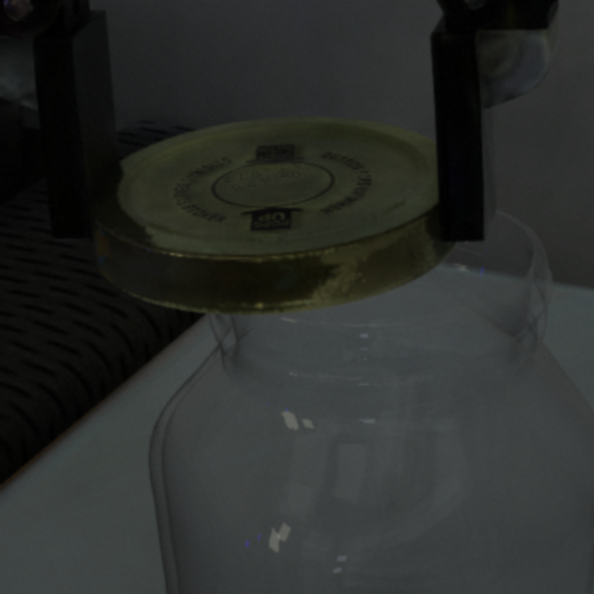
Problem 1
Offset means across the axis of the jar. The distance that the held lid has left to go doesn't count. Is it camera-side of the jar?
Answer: Yes.
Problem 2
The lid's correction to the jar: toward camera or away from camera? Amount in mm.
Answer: Away from camera, 1.5 mm.
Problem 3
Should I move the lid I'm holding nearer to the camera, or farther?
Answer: I should move it farther.
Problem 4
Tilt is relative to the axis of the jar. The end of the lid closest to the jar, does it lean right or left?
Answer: It leans right.
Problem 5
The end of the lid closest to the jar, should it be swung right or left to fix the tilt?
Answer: It should be swung left.
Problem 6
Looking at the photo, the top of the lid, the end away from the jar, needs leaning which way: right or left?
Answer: right
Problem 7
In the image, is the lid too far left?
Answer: Yes
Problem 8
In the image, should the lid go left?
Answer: No
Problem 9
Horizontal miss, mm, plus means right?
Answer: -17.4 mm
